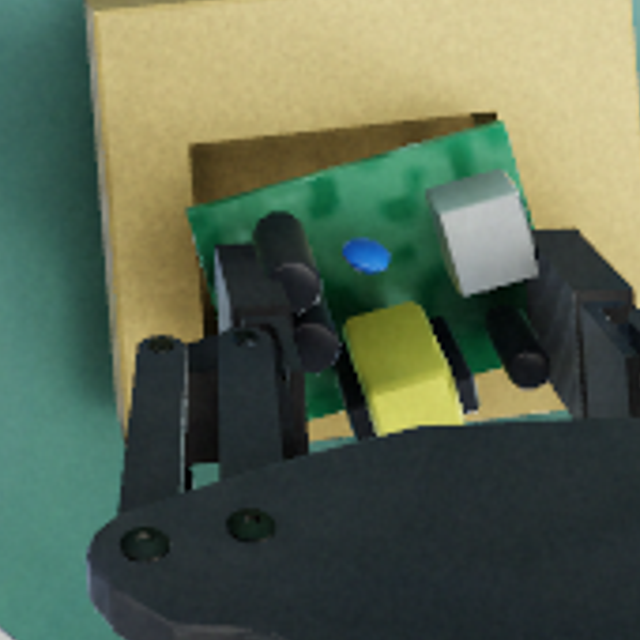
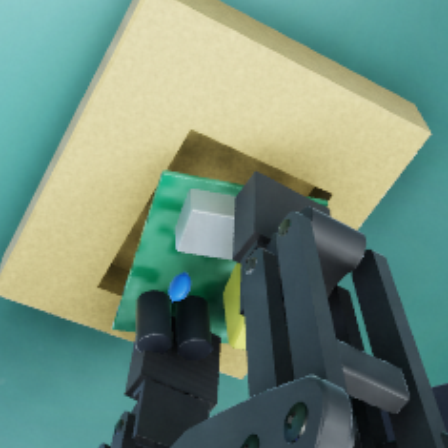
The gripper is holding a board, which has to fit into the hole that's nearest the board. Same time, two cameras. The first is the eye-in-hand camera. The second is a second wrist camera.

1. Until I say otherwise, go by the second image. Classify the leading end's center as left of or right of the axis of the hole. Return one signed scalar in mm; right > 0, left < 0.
0.2

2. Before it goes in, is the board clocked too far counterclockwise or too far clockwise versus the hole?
counterclockwise

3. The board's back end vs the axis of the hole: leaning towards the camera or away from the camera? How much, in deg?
7° away

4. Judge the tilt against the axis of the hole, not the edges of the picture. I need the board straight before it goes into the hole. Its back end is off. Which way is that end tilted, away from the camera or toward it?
Away from the camera.

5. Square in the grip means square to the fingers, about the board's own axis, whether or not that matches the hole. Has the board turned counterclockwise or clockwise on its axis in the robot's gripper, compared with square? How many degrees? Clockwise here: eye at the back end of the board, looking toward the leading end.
13° counterclockwise
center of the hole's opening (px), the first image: (353, 246)
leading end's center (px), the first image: (375, 276)
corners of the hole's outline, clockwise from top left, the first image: (188, 144), (496, 110), (515, 346), (207, 384)
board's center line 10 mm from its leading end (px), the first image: (393, 318)
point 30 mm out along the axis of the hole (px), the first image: (423, 354)
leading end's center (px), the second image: (214, 266)
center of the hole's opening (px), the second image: (212, 241)
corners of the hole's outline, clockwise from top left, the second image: (190, 128), (333, 194), (230, 335), (96, 287)
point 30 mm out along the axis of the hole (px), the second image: (217, 331)
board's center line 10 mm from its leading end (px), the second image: (218, 299)
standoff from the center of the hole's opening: 9.4 mm
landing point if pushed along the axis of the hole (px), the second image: (213, 240)
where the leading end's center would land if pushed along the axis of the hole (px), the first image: (356, 246)
